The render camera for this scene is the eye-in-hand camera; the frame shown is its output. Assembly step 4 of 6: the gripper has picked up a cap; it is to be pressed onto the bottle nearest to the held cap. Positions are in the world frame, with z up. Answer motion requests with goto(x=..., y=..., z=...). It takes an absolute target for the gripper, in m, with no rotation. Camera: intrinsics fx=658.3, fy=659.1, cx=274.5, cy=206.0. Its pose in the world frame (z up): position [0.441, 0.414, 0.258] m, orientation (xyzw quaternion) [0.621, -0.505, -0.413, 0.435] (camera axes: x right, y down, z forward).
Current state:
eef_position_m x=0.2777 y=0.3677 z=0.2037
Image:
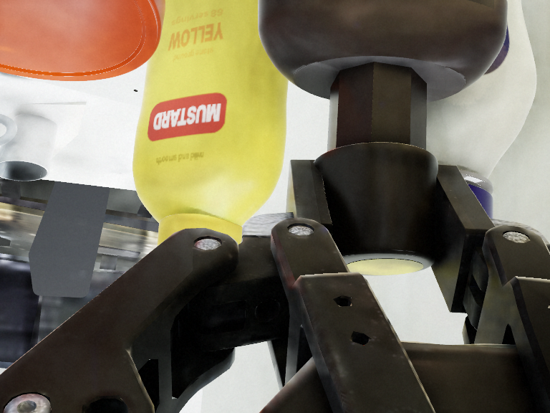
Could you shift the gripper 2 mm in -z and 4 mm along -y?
goto(x=0.2777, y=0.3637, z=0.2017)

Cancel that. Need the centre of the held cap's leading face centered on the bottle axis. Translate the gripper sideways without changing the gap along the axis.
goto(x=0.2716, y=0.3656, z=0.2037)
